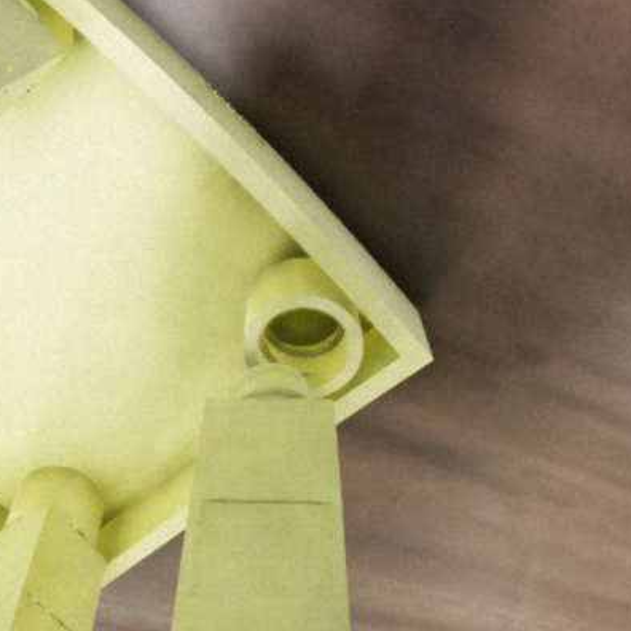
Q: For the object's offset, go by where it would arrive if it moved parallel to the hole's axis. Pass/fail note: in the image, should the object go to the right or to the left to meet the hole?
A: To the right
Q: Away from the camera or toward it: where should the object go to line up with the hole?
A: Toward it
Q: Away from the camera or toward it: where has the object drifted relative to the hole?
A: Away from it
